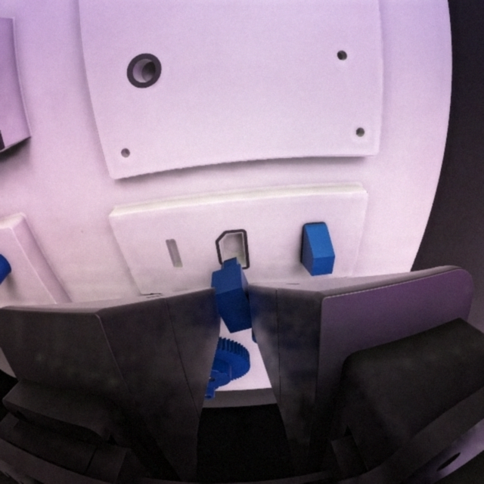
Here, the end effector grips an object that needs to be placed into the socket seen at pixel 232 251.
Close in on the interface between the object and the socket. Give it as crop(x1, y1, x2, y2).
crop(150, 200, 310, 360)
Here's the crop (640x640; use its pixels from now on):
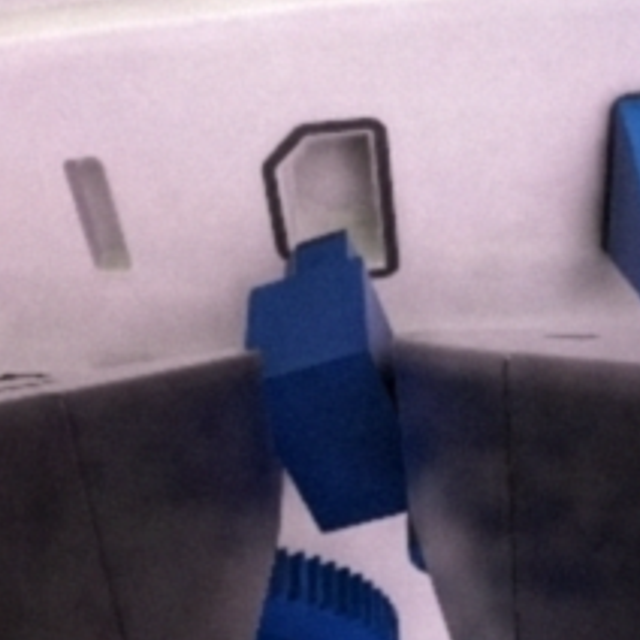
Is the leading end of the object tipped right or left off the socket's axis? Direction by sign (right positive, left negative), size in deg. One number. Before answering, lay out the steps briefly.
Leading end at (337, 296)
20 mm back along its center line: (341, 408)
If it were straight, that would be at (338, 427)
The difference has a component of 3.2 px right
At about 10.0 px/mm, that's 3.2 / 10.0 = 0.3 mm
Its rear end leans asin(0.3 / 20) = 1° that way, so its leading end points left
=> -1
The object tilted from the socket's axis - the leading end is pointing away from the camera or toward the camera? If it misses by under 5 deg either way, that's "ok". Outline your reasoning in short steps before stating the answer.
Leading end at (337, 296)
20 mm back along its center line: (341, 408)
If it were straight, that would be at (338, 427)
The difference has a component of 17.8 px toward the camera
At about 6.5 px/mm, that's 17.8 / 6.5 = 2.7 mm
Its rear end leans asin(2.7 / 20) = 8° that way, so its leading end points away from the camera
=> away
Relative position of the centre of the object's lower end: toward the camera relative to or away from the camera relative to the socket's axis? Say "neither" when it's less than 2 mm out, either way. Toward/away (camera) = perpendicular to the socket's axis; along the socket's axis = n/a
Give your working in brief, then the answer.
Leading end at (337, 296), socket at (331, 205)
Gap along the axis ≈ 4.3 mm
Pushed straight in, it lands at (336, 272)
Its miss has a component of 66.4 px away from the camera
Scale that way ≈ 6.72 px/mm
Offset = 66.4 / 6.72 = 9.9 mm
=> away
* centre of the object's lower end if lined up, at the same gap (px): (331, 229)
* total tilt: 8 deg
